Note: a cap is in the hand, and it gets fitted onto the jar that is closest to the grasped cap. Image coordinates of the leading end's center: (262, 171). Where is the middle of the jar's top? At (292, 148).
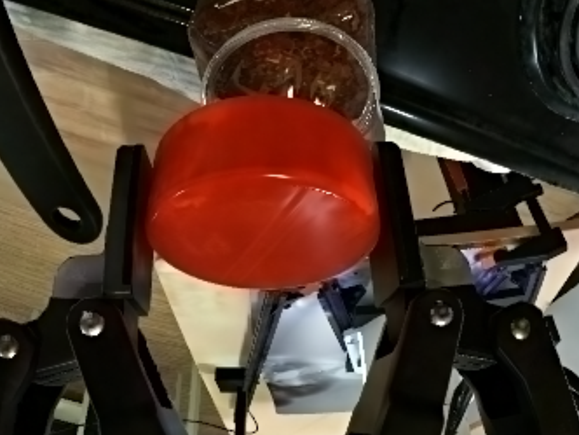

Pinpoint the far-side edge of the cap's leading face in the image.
(265, 227)

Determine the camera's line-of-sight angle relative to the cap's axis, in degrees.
53

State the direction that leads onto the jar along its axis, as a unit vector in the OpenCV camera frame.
[-0.01, -0.64, 0.77]

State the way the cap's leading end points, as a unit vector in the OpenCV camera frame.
[-0.02, -0.74, 0.67]

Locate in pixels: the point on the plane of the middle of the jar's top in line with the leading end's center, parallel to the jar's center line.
(262, 153)

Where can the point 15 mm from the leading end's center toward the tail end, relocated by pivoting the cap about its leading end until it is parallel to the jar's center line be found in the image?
(261, 216)

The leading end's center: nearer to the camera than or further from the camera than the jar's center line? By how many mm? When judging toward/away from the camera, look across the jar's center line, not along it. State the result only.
2 mm further

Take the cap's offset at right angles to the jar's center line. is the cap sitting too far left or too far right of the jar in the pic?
too far left

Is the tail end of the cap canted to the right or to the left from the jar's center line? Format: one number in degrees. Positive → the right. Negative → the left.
0

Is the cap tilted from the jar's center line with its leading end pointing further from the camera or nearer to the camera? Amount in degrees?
8° nearer

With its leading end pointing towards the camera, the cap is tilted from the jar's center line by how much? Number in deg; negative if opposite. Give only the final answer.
8
